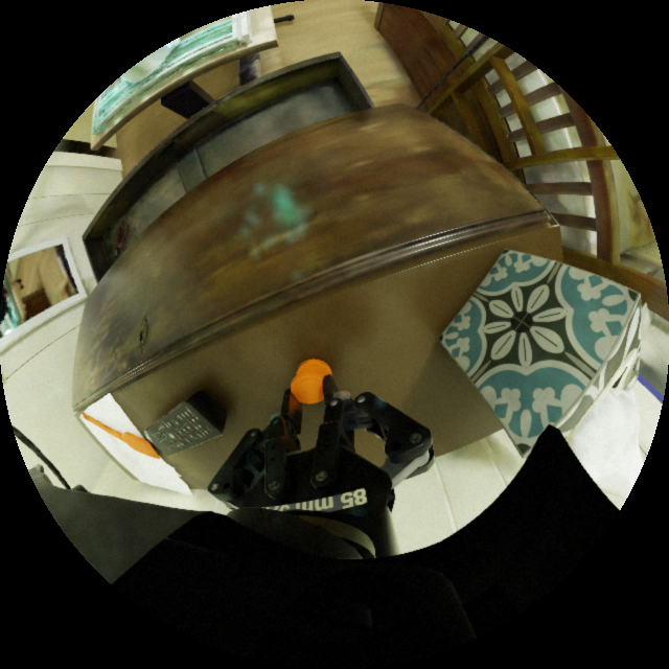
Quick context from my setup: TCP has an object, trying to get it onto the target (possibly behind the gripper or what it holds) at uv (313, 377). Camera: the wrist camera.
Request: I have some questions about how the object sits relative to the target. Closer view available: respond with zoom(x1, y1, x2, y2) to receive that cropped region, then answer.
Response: zoom(250, 310, 360, 420)
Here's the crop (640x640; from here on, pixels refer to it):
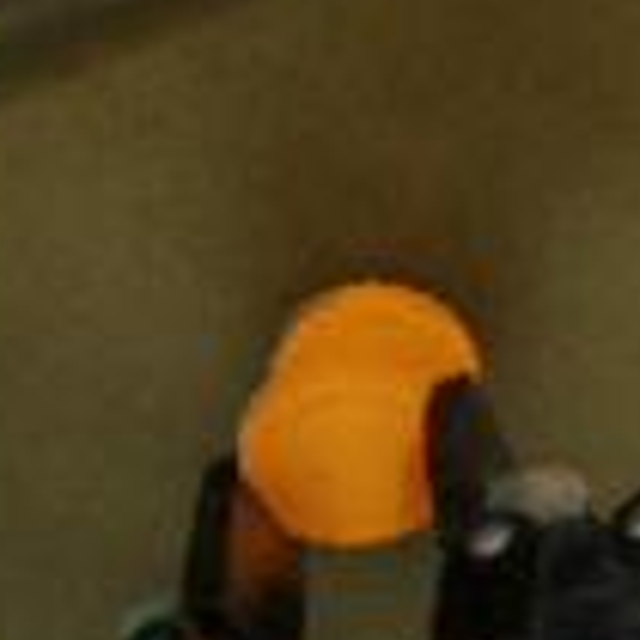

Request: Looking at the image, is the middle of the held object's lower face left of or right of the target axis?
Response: Left

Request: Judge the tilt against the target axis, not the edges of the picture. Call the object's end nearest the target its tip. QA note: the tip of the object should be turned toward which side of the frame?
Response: Right

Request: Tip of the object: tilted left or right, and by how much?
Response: Left by 8.1°

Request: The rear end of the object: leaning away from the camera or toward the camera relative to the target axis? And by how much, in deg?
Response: Away, 3.2°

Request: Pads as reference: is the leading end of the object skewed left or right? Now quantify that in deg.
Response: Hard to tell from this view: somewhere between 16.0° left and 16.0° right. A closer look or another angle would help.

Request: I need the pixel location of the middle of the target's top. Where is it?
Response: [373, 393]

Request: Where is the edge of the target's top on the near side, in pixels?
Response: [387, 306]

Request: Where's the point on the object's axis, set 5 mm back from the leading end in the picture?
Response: [350, 462]

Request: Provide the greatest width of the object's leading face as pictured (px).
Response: 219 px

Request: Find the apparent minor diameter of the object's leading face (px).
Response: 161 px

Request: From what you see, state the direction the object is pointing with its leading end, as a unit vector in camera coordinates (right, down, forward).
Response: [-0.12, -0.49, 0.86]

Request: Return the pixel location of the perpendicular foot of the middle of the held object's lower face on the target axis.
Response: [366, 442]
